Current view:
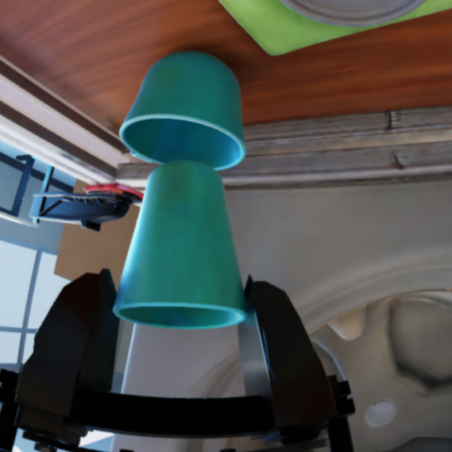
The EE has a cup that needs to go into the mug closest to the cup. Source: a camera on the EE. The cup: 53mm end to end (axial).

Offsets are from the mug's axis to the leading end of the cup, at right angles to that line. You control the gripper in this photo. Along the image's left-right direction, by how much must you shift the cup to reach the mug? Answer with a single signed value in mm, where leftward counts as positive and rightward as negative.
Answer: +4.1 mm
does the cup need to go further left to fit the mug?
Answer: yes
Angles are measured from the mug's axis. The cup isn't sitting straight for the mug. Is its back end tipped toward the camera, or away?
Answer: Toward
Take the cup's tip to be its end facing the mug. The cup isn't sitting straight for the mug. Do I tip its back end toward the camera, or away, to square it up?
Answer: Away
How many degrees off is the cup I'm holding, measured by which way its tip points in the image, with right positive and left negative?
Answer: -6°
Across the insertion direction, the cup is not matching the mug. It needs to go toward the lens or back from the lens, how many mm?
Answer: Back from the lens, 11.8 mm.
